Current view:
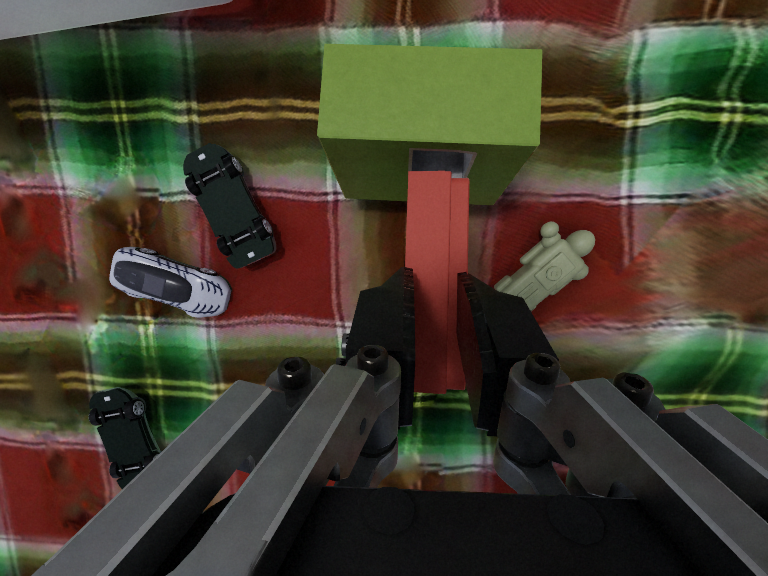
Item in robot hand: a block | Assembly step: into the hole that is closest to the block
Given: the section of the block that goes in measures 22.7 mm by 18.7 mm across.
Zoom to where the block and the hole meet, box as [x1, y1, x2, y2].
[240, 60, 700, 520]
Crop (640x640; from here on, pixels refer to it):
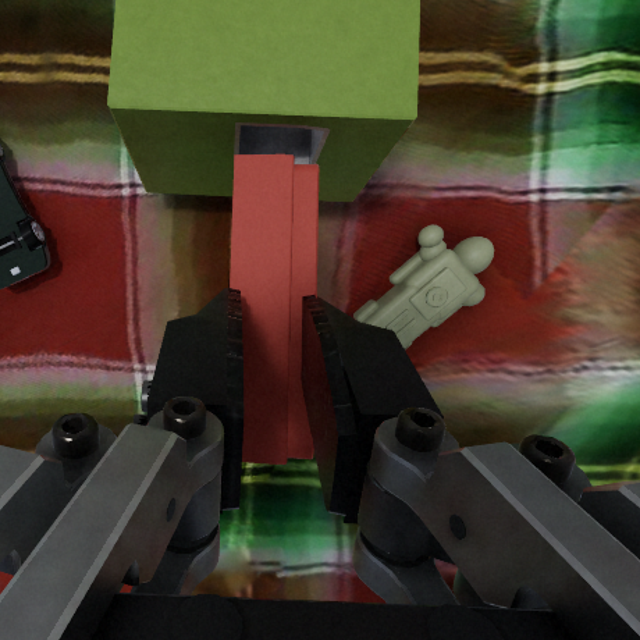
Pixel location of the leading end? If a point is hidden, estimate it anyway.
[277, 173]
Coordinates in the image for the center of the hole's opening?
[277, 147]
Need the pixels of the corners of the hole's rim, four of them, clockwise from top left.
[240, 125], [325, 128], [309, 166], [238, 163]
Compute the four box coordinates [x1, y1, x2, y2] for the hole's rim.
[238, 125, 325, 166]
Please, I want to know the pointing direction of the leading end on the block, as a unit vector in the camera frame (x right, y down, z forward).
[0.04, -0.99, 0.10]
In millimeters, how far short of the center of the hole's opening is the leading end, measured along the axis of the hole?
10.6 mm
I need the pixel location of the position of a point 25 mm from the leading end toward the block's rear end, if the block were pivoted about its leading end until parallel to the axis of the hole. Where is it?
[271, 275]
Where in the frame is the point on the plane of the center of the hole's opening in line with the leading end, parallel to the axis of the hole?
[279, 130]
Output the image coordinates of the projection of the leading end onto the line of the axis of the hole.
[275, 187]
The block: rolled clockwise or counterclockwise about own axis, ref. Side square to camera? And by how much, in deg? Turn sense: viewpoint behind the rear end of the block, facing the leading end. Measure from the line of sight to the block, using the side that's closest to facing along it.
counterclockwise, 1°
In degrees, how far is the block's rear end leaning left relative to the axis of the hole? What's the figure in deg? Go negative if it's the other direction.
-1
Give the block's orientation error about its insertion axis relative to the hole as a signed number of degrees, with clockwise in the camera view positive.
-6°
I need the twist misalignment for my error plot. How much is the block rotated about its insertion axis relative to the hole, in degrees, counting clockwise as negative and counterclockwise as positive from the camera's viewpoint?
6°
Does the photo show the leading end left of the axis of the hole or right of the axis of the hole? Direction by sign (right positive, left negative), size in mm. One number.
+0.1
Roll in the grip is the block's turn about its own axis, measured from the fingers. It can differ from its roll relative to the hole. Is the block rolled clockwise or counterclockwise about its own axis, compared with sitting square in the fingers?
counterclockwise
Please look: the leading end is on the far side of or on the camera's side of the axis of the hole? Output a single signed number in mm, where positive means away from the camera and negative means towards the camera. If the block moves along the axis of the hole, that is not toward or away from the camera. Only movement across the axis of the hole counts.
-10.0
